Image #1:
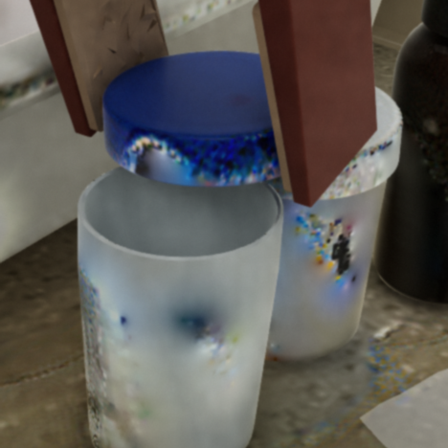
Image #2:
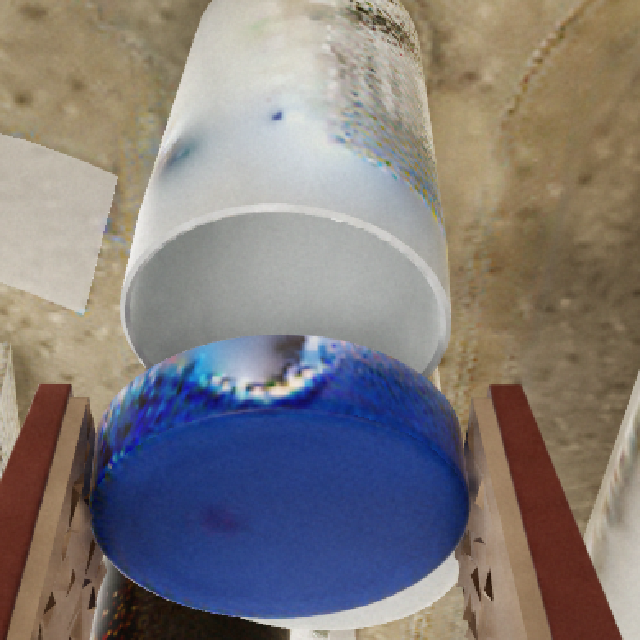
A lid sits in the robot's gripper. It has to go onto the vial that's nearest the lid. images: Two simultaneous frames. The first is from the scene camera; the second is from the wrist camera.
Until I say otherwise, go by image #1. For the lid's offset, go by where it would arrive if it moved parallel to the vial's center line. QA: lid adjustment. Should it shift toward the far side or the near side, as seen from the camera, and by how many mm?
Near side, 7.9 mm
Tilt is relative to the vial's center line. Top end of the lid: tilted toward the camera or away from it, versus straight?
Away
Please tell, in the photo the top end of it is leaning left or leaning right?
left
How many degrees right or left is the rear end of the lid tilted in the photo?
4° left.
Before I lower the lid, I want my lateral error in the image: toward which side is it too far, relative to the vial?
The right.
